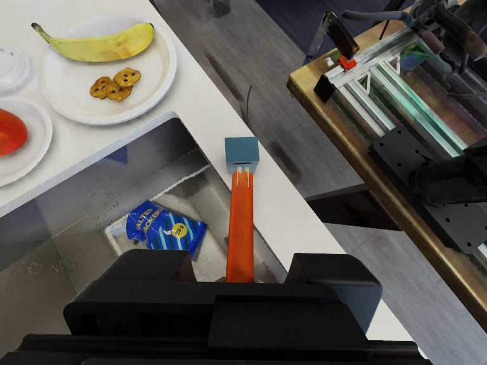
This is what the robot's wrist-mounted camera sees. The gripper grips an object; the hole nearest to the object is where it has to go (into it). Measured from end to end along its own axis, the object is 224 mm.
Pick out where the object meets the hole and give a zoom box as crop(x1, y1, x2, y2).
crop(170, 140, 270, 240)
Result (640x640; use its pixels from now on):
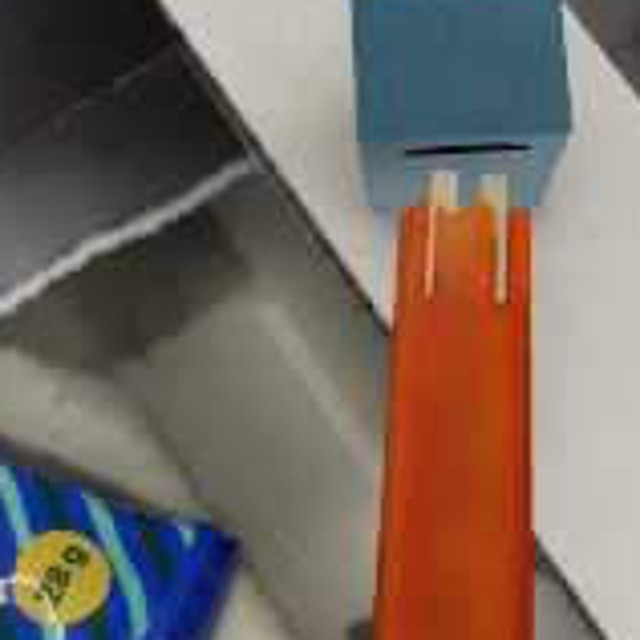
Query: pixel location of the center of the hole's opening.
(466, 149)
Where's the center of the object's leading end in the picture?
(469, 176)
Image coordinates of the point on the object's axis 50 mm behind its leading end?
(461, 414)
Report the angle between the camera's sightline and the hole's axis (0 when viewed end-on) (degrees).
72°
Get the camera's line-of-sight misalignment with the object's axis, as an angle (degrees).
57°
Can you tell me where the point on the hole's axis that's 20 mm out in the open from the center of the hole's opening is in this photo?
(472, 244)
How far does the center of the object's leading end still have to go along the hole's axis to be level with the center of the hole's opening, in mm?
7.1 mm
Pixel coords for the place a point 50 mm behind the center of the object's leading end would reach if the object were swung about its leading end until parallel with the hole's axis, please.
(487, 429)
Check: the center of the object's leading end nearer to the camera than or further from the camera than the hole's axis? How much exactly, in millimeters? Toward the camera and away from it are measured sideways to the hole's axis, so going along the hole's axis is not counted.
Can't tell exactly from this view: somewhere between 8.0 mm nearer and 3.0 mm further. A closer look or another angle would help.
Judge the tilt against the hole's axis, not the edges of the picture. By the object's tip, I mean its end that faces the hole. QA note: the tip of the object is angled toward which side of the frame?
Right
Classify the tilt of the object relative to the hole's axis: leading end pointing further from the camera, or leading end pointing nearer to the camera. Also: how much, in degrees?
Further, 17°
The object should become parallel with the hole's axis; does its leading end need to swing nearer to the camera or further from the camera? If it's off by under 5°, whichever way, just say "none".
Nearer
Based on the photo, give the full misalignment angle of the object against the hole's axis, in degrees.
17°
